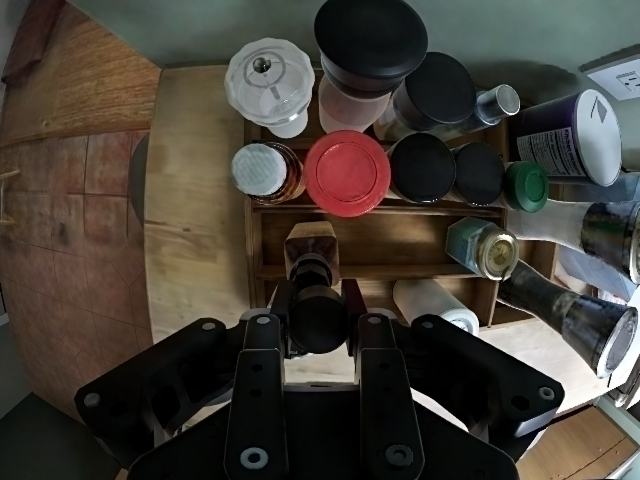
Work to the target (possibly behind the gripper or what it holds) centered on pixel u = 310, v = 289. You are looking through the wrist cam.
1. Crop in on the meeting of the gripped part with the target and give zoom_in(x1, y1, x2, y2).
zoom_in(270, 250, 380, 360)
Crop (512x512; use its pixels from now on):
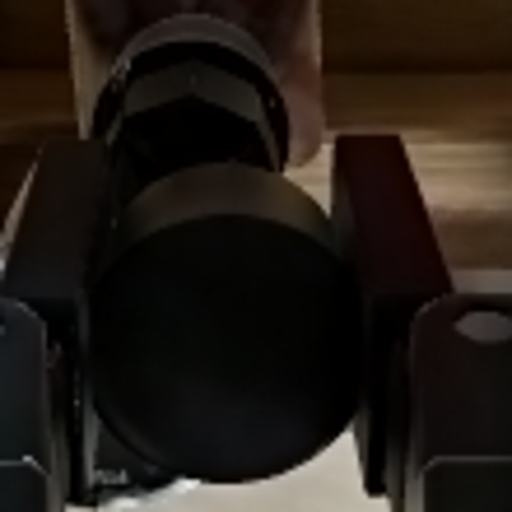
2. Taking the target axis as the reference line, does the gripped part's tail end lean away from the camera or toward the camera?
Toward
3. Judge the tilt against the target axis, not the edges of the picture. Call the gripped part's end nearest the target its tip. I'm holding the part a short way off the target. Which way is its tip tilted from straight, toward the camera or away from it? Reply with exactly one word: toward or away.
away
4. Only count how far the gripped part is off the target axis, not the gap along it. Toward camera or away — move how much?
4.0 mm toward the camera.
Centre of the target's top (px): (189, 181)
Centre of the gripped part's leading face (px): (224, 282)
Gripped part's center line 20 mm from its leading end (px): (225, 358)
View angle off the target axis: 21°
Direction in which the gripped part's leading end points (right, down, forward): [-0.01, -0.10, 1.00]
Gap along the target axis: 18.9 mm
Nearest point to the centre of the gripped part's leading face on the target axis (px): (184, 246)
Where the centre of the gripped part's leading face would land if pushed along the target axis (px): (224, 214)
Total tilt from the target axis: 5°
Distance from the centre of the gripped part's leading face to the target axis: 5.8 mm
